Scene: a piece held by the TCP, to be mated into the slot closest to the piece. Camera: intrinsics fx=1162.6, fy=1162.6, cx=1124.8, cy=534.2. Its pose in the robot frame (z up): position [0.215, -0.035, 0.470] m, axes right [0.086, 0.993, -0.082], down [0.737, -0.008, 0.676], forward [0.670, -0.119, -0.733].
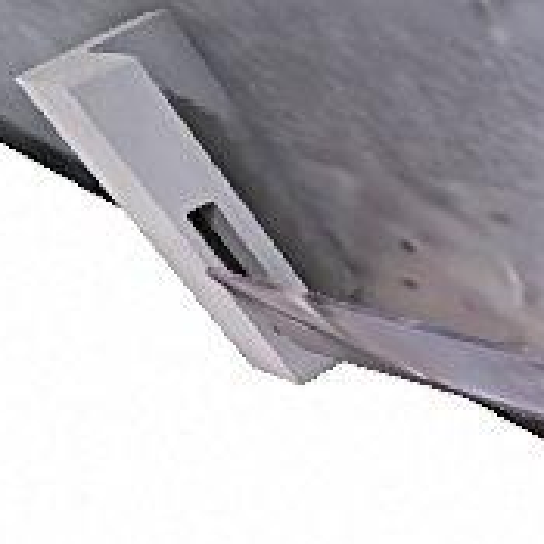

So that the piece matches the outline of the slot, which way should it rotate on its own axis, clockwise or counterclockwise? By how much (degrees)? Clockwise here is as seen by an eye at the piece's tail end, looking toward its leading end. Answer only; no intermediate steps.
16° clockwise
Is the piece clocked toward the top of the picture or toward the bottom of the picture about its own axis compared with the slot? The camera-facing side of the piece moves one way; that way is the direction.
down
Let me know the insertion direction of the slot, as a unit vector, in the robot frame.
[0.09, -0.88, -0.47]
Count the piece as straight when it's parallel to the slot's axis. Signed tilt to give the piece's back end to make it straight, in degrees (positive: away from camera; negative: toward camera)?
-9°
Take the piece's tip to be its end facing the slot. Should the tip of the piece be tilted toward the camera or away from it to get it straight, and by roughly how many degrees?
Away from the camera, 9°
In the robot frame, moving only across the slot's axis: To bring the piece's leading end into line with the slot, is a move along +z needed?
no
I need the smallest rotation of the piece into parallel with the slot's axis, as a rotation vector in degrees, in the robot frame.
[7, -2, 5]
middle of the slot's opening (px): (247, 270)
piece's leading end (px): (258, 310)
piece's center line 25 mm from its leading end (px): (330, 330)
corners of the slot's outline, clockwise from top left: (183, 214), (212, 200), (305, 322), (280, 336)
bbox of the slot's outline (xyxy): [183, 200, 305, 336]
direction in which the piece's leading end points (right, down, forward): [-0.90, -0.24, 0.37]
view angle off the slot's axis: 21°
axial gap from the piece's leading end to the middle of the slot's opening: 10.2 mm
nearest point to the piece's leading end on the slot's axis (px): (267, 276)
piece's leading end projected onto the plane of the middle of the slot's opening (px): (238, 303)
